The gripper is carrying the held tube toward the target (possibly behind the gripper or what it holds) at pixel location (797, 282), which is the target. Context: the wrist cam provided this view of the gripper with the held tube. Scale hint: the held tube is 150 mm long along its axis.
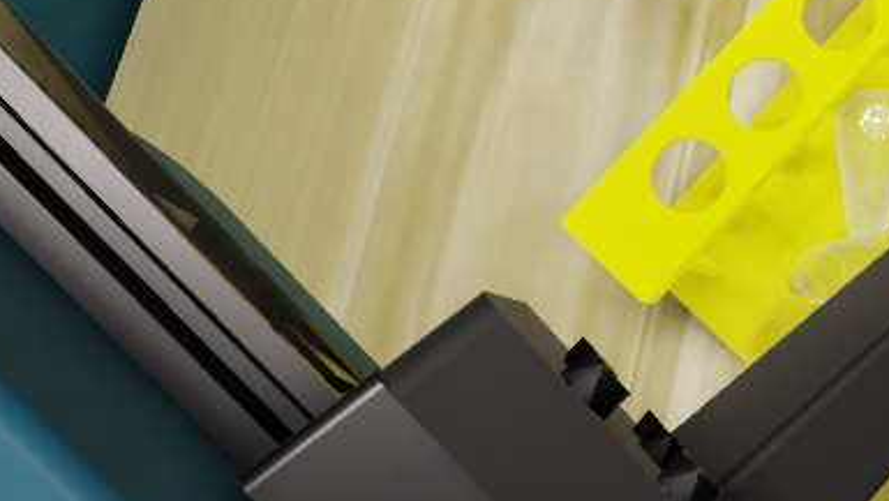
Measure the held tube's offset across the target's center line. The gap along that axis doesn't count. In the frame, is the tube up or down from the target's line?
It's up from the line in the frame.
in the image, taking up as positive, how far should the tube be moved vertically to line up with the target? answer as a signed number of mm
-1.7 mm
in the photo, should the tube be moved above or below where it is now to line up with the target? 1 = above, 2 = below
2
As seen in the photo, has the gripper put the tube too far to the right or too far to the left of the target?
It has put it too far to the right.
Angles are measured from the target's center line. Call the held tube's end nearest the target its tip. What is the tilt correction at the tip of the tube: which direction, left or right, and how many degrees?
Right, 23°
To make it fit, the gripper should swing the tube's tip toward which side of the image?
Right
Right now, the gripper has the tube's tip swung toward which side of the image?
Left
